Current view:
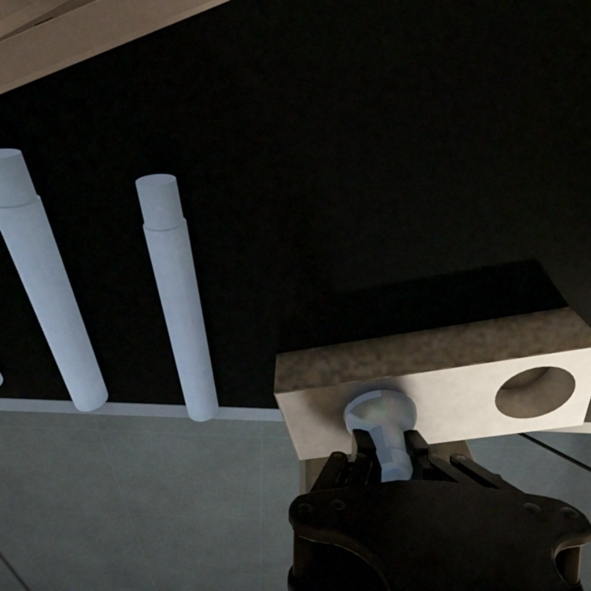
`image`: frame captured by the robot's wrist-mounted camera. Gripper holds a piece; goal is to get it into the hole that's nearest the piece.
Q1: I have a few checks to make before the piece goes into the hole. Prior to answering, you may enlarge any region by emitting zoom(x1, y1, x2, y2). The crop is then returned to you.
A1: zoom(300, 360, 470, 530)
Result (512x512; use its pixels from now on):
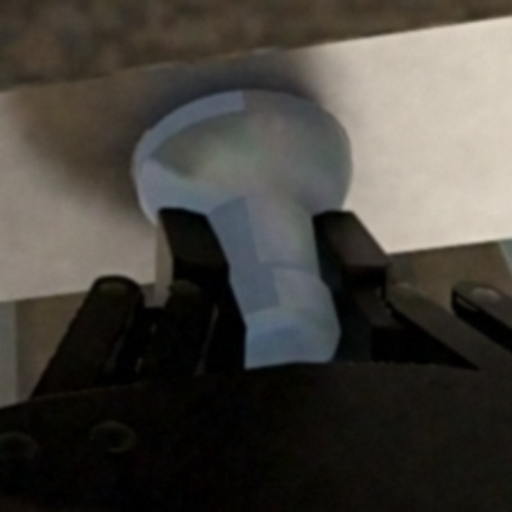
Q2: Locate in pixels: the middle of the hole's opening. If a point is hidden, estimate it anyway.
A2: (240, 165)
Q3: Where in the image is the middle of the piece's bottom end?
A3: (240, 163)
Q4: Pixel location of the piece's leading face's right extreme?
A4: (347, 146)
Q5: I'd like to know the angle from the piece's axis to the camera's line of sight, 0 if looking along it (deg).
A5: 51°
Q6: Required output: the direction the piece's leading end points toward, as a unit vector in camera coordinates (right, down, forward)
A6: [0.01, -0.55, 0.83]
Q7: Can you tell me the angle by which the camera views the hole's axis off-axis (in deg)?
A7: 52°
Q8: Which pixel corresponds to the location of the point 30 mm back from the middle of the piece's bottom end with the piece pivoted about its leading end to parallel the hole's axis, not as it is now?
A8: (276, 330)
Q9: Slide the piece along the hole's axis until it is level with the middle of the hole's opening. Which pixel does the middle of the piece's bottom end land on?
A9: (238, 150)
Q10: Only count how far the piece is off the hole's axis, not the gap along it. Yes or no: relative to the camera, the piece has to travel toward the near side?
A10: No
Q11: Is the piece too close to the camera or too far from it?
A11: Too close
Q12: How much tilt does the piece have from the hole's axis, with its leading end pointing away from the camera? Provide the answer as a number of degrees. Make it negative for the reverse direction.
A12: 0
